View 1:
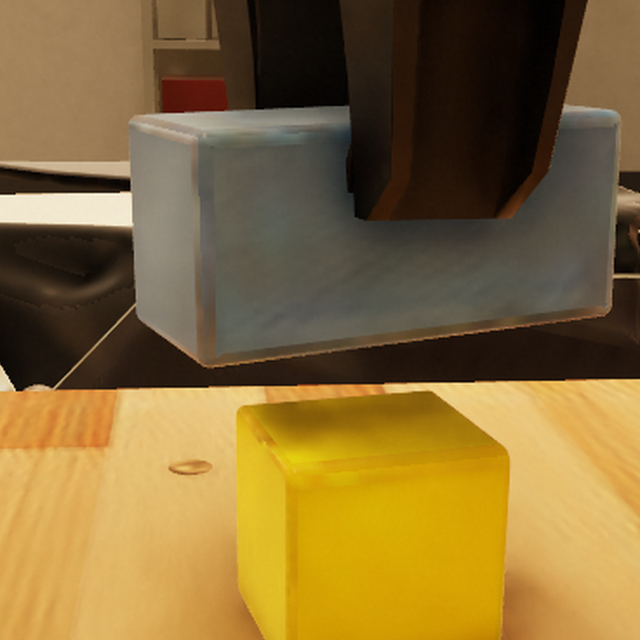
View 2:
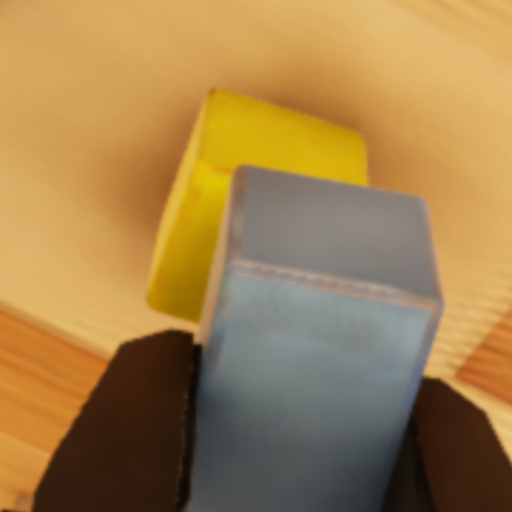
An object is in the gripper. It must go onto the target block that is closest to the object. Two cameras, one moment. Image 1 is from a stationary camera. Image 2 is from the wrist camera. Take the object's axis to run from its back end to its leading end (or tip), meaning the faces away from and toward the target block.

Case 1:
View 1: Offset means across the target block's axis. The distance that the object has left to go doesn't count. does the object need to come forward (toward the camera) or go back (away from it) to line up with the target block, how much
forward, 8.5 mm
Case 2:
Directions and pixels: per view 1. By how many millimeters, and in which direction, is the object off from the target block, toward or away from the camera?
8.5 mm away from the camera
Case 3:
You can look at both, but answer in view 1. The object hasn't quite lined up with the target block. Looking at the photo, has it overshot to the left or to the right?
It has overshot to the right.
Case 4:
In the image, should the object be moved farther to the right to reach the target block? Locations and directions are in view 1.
No
